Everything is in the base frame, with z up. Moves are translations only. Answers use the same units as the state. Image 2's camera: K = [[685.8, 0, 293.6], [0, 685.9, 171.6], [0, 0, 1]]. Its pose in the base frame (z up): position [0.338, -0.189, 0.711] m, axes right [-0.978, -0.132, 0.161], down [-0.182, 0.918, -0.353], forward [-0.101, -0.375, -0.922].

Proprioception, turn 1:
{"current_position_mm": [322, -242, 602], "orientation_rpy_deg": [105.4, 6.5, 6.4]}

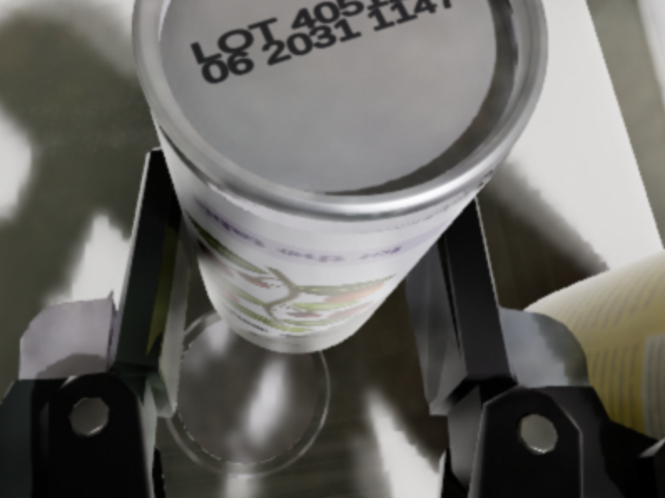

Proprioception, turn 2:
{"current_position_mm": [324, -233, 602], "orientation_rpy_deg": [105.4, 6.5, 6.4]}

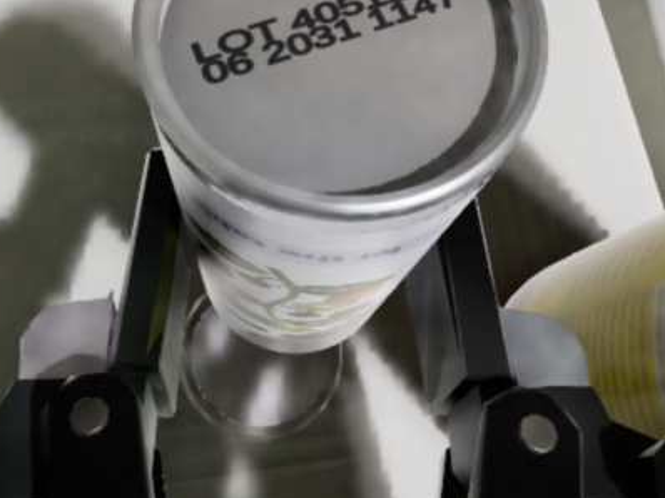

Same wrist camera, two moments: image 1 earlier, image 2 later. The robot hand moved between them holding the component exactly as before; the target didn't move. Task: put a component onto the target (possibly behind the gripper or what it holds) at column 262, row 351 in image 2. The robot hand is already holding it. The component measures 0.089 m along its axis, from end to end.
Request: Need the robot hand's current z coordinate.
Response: 602
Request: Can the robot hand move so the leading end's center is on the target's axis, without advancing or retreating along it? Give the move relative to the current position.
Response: [2, 18, 0]
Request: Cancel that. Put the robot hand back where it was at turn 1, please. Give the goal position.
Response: [322, -242, 602]
